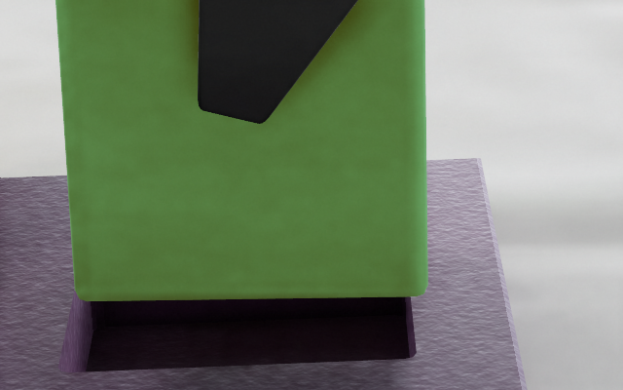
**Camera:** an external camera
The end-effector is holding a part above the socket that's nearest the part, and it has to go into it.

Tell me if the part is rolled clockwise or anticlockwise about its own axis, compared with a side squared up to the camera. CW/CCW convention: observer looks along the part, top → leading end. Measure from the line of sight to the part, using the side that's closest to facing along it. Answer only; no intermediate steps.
Clockwise
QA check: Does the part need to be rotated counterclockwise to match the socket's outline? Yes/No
Yes
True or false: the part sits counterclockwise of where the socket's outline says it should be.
False.
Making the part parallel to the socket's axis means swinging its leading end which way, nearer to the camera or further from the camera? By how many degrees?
Further, 1°
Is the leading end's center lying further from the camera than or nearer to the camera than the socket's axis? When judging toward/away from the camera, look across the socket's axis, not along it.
Further
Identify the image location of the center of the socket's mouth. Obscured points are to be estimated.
(240, 292)
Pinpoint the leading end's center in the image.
(259, 238)
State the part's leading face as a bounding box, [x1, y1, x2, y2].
[75, 178, 426, 305]
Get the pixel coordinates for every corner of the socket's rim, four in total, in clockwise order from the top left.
(86, 235), (402, 222), (417, 358), (56, 373)
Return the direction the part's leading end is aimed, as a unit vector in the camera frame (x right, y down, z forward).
[0.03, 0.94, 0.35]
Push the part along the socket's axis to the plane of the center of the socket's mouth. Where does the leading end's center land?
(262, 288)
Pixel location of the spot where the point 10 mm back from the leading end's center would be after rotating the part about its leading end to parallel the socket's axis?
(256, 186)
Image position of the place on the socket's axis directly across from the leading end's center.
(237, 242)
